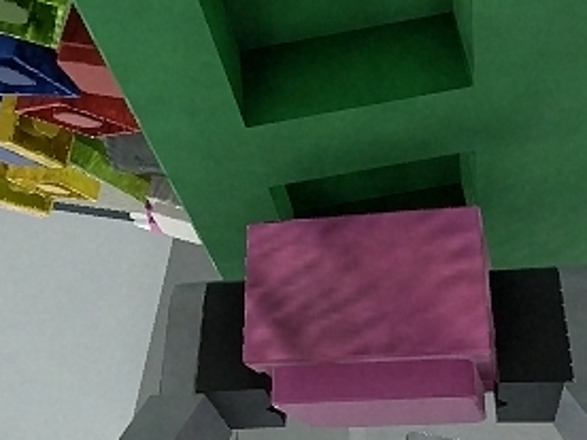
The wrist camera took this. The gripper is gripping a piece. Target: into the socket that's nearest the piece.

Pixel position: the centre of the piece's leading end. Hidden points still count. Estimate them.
[379, 248]
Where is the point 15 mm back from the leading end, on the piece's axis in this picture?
[382, 349]
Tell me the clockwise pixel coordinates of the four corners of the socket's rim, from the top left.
[267, 187], [475, 149], [477, 248], [301, 279]
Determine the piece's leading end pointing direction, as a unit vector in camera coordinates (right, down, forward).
[-0.01, -0.90, 0.43]
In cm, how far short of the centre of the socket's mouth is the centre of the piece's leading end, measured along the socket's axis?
1.18 cm
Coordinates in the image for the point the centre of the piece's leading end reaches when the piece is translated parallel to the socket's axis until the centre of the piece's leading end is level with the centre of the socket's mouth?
[367, 182]
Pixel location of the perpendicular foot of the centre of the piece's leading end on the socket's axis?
[392, 283]
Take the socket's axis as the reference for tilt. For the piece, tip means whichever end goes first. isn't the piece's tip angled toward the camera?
yes
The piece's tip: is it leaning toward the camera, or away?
toward
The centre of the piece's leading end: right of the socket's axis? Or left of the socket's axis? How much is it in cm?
0.10 cm left
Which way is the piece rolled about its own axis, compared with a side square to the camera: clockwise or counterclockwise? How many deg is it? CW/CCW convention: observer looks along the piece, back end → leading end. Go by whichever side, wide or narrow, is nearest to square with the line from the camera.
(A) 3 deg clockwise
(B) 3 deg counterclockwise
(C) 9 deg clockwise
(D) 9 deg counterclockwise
D
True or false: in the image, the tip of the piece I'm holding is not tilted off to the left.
True
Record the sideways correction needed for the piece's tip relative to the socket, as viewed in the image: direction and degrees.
Left, 8°
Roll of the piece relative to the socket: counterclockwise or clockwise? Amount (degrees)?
5 deg counterclockwise
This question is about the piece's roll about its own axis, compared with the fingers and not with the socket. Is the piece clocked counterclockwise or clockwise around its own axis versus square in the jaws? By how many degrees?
5 deg counterclockwise
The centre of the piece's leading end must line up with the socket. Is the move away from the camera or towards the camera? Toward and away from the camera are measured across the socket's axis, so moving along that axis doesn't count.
away
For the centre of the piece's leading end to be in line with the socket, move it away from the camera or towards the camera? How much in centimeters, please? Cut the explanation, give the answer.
1.25 cm away
